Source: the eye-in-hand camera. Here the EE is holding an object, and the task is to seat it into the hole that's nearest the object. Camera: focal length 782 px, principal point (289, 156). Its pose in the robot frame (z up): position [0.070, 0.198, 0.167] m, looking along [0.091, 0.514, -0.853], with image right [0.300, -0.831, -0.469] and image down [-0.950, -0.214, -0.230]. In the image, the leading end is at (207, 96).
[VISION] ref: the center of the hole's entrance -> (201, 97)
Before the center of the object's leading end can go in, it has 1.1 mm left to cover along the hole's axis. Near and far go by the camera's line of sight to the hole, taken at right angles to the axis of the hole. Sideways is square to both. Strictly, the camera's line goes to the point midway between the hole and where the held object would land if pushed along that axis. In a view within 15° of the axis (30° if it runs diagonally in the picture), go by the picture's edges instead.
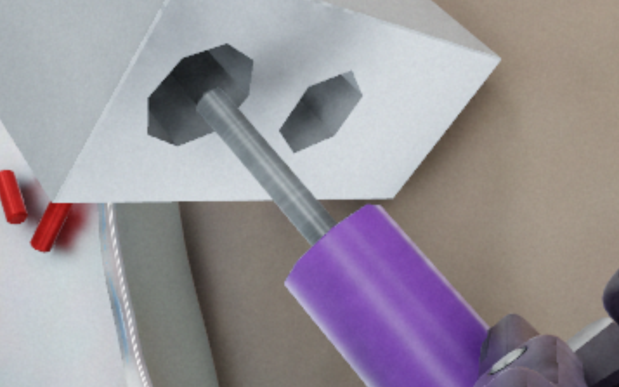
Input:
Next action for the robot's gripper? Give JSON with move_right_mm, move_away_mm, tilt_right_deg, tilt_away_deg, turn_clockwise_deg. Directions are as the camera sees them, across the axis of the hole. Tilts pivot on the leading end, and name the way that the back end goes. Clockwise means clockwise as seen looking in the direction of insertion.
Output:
{"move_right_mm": -0.8, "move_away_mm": 0.4, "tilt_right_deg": 0, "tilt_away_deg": -12, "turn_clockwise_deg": 0}
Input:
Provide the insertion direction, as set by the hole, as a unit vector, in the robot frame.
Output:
[0.49, 0.87, 0.00]
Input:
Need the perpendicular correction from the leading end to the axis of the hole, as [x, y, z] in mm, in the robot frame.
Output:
[-0.8, 0.4, -0.2]
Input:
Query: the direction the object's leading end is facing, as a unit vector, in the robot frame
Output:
[0.52, 0.83, 0.21]
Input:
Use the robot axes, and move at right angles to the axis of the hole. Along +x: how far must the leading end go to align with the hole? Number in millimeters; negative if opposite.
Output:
-0.8
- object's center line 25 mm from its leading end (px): (291, 196)
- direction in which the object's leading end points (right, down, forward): [-0.63, -0.72, 0.29]
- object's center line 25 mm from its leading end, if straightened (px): (284, 187)
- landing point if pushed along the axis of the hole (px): (203, 93)
